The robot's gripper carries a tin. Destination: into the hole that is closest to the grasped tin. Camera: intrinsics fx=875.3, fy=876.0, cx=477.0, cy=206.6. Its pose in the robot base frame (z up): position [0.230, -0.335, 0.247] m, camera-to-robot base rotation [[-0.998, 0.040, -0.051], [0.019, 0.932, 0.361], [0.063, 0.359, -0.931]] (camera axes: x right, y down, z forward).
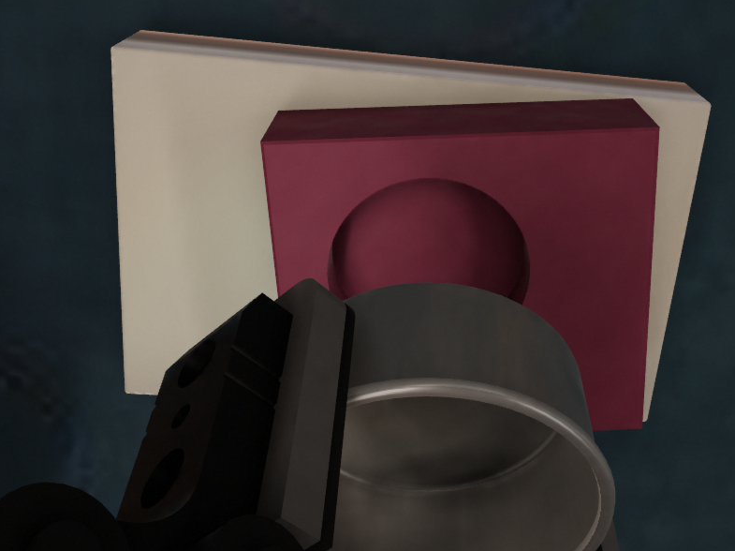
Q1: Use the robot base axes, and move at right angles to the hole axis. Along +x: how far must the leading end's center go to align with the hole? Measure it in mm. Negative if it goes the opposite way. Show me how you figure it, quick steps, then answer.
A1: Move right ≈ 0.6 mm, along [-1.00, 0.02, 0.00]
Move to the far side ≈ 16.7 mm, along [0.02, 1.00, 0.00]
x: 0.6 × -1.0 + 16.7 × 0.02 = -0.3 mm
Answer: -0.3
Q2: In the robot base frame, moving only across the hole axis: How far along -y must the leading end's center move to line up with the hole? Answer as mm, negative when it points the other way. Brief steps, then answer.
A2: Move right ≈ 0.6 mm, along [-1.00, 0.02, 0.00]
Move to the far side ≈ 16.7 mm, along [0.02, 1.00, 0.00]
y: 0.6 × 0.02 + 16.7 × 1.0 = 16.7 mm
Answer: -16.7
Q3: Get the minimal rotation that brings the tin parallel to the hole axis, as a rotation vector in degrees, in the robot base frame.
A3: [15, -2, 0]
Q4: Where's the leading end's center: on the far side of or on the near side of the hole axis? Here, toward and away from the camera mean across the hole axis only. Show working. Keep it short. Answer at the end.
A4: Leading end at (428, 394), hole at (429, 273)
Gap along the axis ≈ 78.3 mm
Pushed straight in, it lands at (425, 209)
Its miss has a component of 63.8 px to the near side
Scale that way ≈ 3.82 px/mm
Offset = 63.8 / 3.82 = 16.7 mm
Answer: near side
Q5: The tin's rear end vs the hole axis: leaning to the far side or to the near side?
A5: far side
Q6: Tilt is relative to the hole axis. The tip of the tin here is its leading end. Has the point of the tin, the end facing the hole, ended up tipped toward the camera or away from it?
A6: Toward the camera
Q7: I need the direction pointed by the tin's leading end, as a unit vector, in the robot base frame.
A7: [-0.03, -0.25, -0.97]
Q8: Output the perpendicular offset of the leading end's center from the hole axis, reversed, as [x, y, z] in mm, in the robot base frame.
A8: [-0.3, 16.7, 0.0]
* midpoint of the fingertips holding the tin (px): (424, 447)
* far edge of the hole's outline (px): (431, 361)
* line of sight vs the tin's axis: 48°
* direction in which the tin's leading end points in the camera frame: [-0.03, -0.58, 0.81]
